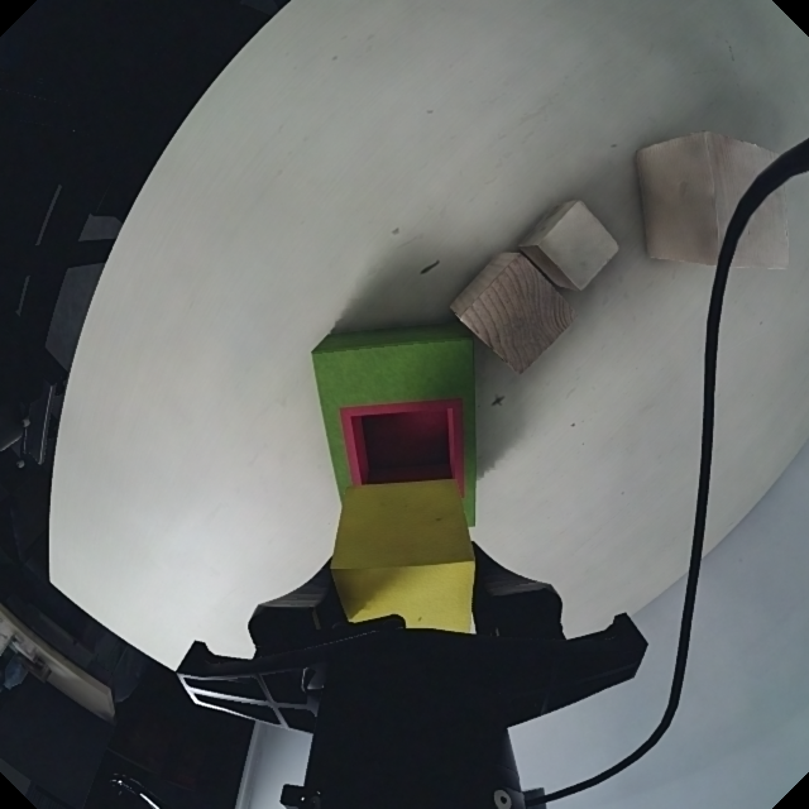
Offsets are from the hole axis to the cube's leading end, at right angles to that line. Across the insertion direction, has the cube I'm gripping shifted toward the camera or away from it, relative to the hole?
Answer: It has shifted away from the camera.
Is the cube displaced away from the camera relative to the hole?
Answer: Yes
